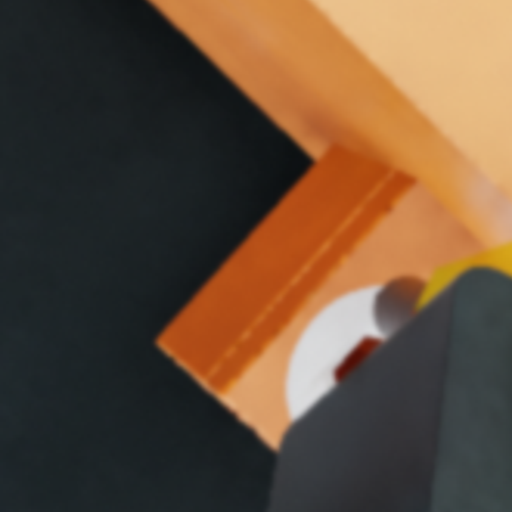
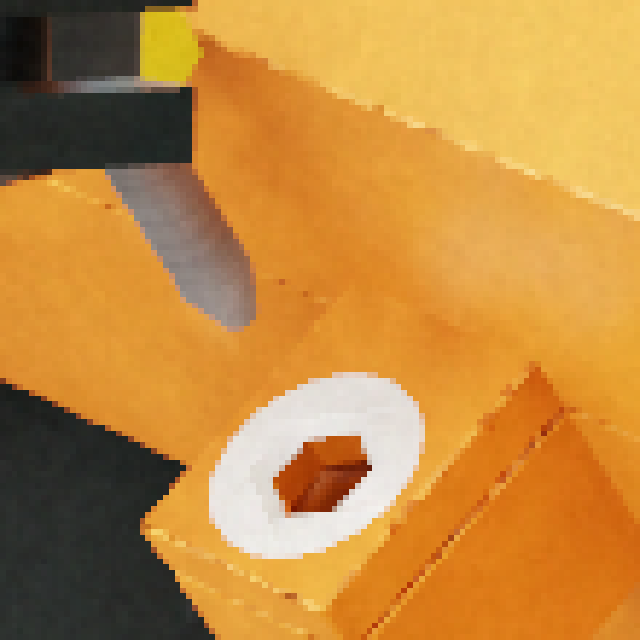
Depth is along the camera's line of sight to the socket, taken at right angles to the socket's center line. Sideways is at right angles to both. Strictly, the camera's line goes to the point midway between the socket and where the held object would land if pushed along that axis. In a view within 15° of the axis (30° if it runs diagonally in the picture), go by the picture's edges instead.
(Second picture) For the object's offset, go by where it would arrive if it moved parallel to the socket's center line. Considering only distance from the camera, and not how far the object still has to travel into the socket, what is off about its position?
It is too far from the camera
